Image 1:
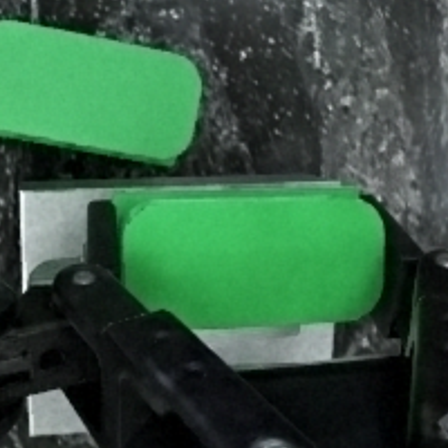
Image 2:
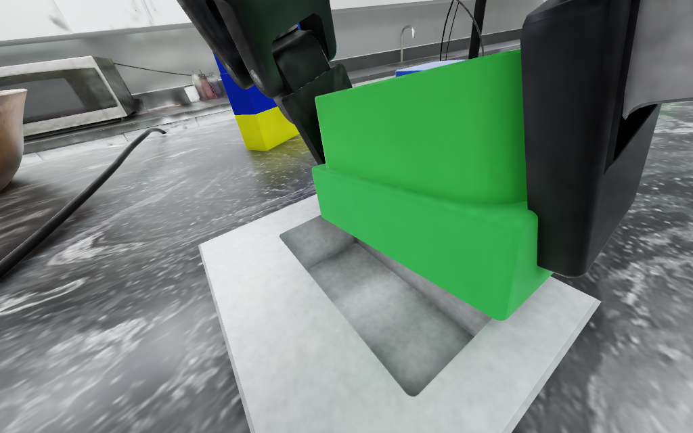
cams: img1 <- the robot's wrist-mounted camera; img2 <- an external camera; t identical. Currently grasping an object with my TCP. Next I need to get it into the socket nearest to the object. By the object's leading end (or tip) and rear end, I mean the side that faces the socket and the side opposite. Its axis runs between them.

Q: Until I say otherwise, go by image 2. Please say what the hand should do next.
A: Swing the object's rear end 10° toward the camera, pivoting on its leading end. Shift the object 14.5 mm left and 5.5 mm toward the camera. Then push it straight in.
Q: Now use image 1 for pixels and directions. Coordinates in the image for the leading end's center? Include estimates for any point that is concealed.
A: [228, 246]
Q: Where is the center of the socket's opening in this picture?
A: [199, 291]
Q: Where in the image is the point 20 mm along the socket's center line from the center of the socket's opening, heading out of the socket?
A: [221, 311]
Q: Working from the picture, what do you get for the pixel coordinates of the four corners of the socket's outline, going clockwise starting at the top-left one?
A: [85, 240], [304, 229], [299, 335], [88, 353]
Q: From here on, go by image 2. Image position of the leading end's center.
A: [417, 228]
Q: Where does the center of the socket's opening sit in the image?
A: [368, 260]
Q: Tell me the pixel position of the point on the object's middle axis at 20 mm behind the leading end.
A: [415, 160]
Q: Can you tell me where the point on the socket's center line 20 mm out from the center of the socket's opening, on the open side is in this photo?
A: [362, 203]
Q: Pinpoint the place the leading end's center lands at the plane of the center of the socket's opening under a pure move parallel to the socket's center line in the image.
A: [416, 247]
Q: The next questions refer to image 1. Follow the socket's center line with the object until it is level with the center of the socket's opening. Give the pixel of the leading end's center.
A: [219, 241]
